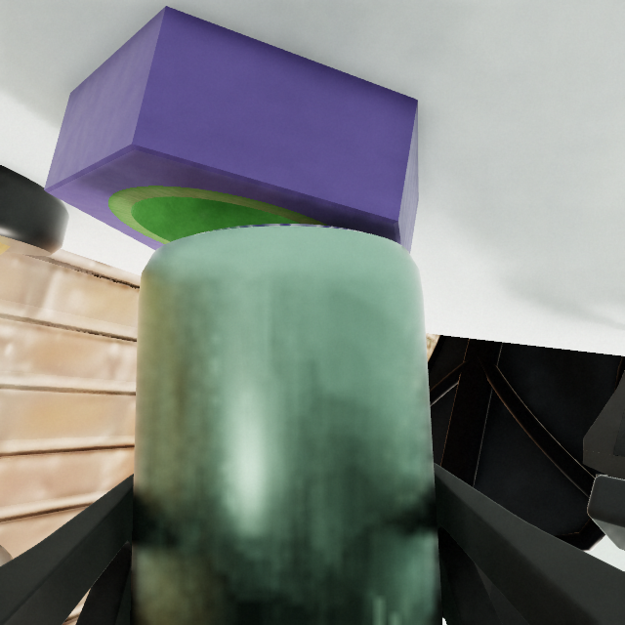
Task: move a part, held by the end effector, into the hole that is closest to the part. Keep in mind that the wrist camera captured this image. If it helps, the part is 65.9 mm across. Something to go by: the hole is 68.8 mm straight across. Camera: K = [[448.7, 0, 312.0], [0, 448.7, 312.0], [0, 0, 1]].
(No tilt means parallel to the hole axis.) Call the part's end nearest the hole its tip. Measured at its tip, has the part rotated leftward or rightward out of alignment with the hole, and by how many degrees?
Leftward, 12°
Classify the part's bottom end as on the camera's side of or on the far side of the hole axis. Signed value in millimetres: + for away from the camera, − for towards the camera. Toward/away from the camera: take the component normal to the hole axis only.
-34.7
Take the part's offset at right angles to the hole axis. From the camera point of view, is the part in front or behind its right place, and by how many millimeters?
In front, 34.7 mm
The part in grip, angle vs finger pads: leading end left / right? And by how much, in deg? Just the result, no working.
0 degrees
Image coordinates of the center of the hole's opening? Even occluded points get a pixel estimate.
[243, 242]
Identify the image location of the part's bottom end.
[282, 258]
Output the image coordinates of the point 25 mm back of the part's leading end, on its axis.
[284, 360]
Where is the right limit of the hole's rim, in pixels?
[346, 264]
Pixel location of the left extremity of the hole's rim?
[133, 218]
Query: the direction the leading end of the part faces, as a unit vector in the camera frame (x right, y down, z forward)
[-0.03, -0.99, 0.13]
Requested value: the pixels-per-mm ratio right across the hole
3.2
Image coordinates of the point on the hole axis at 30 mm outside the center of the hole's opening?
[224, 333]
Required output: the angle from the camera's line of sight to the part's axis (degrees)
76
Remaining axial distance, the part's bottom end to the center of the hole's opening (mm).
10.8 mm
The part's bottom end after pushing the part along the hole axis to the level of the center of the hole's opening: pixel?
[290, 216]
